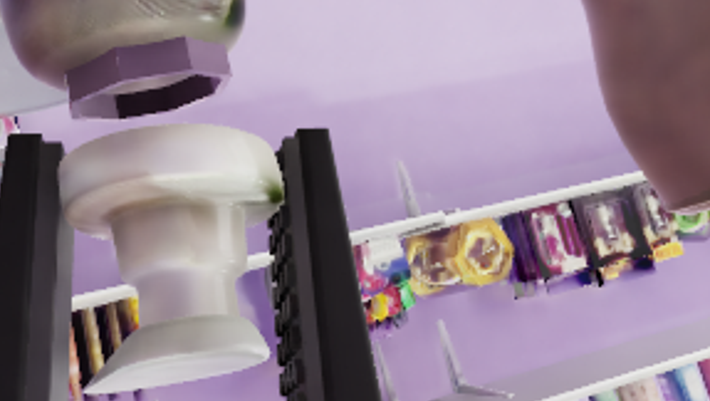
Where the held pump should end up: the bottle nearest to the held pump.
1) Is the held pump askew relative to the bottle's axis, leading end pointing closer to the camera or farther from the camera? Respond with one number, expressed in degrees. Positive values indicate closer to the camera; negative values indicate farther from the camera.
-10
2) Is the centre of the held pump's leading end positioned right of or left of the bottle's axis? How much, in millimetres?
0.5 mm right
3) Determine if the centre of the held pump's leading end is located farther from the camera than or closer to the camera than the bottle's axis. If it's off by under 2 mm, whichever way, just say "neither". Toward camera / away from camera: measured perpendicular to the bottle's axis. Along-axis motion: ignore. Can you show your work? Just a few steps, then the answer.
Leading end at x=167, y=162, bottle at x=150, y=99
Gap along the axis ≈ 11.3 mm
Pushed straight on, it lands at x=151, y=88
Its miss has a component of 10.0 px closer to the camera
Scale that way ≈ 1.64 px/mm
Offset = 10.0 / 1.64 = 6.1 mm
So: closer
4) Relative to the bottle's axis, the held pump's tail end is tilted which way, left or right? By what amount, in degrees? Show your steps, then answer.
Leading end at x=167, y=162
20 mm back along its center line: x=177, y=305
If it were straight, that would be at x=197, y=304
The difference has a component of 19.8 px left
At about 7.45 px/mm, that's 19.8 / 7.45 = 2.7 mm
Its tail end leans asin(2.7 / 20) = 8° that way, so its leading end points right
So: 8° left
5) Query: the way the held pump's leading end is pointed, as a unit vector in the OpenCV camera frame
[-0.09, -0.89, 0.45]
